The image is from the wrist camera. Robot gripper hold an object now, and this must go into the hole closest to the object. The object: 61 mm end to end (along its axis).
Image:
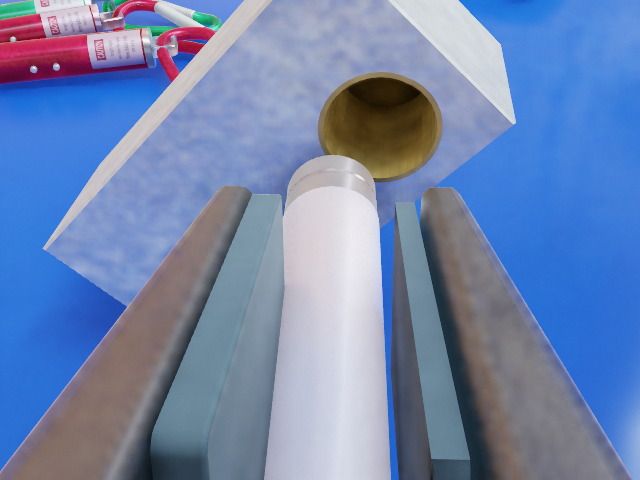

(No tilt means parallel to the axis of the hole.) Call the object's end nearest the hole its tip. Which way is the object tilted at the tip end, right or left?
Left

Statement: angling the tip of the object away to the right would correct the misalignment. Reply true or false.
true

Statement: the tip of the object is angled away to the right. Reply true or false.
false

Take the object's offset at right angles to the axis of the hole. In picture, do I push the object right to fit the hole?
Yes

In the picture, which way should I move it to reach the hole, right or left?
right

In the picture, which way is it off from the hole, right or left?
left

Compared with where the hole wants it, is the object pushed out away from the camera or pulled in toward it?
Pushed out

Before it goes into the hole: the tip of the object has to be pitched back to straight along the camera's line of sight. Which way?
Away from the lens

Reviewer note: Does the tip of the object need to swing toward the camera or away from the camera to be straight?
The tip needs to swing 3° away from the camera.

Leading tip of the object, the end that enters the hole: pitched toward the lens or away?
Toward the lens
